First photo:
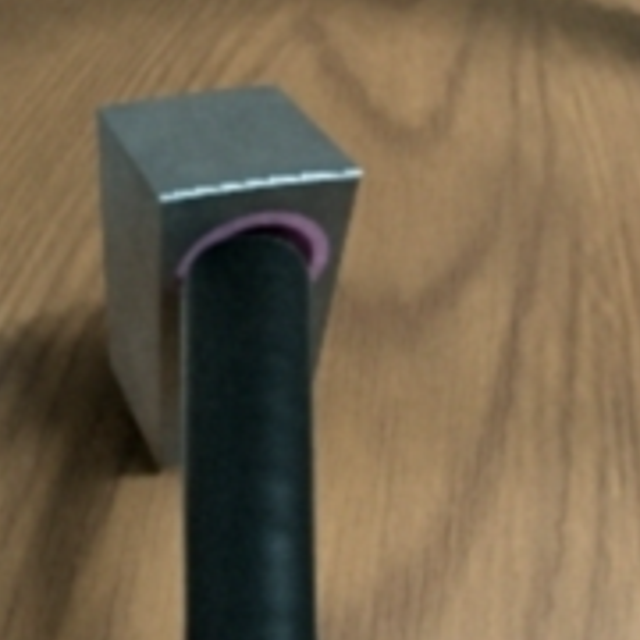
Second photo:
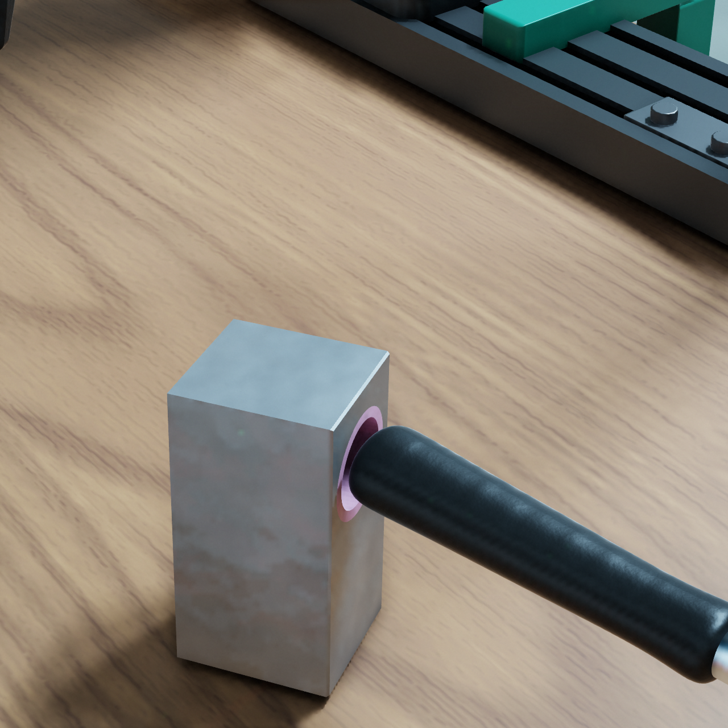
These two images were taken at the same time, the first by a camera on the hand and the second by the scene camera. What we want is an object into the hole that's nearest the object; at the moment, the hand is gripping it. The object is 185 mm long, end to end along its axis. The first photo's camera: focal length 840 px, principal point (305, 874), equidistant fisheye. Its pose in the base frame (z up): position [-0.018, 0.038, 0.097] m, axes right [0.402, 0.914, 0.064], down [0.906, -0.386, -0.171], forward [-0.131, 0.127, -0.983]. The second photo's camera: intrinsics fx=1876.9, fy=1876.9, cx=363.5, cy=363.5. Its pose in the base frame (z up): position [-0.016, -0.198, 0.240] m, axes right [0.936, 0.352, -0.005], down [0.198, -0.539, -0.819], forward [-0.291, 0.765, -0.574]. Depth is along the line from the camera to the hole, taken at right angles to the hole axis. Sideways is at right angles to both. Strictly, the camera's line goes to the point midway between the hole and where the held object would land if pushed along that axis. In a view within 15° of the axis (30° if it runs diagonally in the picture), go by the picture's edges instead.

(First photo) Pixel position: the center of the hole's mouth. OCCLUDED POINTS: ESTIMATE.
(253, 267)

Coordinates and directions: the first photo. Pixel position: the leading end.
(248, 263)

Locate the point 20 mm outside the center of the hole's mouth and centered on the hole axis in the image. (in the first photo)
(303, 341)

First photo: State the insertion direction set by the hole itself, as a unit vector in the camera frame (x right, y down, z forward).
[-0.40, -0.91, 0.13]

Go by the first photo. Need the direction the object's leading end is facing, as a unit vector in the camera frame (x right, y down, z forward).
[-0.03, -0.98, 0.18]

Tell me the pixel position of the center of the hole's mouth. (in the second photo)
(360, 463)

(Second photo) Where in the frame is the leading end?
(371, 457)

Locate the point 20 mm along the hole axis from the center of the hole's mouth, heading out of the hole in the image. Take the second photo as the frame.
(453, 485)

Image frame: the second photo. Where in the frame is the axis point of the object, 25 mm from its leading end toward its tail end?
(467, 510)

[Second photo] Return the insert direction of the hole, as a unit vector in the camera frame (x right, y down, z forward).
[-0.94, -0.20, 0.29]

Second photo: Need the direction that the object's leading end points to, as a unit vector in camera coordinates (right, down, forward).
[-0.74, -0.37, 0.56]

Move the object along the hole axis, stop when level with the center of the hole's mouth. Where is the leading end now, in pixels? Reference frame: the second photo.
(356, 454)

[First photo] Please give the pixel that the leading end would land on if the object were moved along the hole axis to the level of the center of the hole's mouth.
(240, 252)

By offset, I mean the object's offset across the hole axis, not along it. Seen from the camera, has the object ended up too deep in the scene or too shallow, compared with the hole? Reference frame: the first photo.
Too shallow

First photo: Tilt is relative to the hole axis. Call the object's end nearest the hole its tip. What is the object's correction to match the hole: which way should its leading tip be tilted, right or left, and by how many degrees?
Left, 19 degrees

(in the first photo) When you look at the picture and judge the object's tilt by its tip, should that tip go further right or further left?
The tip should go further left.

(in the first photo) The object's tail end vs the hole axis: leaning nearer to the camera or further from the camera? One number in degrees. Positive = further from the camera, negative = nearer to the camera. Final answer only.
-10

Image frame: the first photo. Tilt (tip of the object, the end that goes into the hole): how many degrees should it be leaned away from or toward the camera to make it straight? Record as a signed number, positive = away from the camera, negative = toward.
-10°

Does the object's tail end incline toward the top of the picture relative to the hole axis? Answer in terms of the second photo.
No
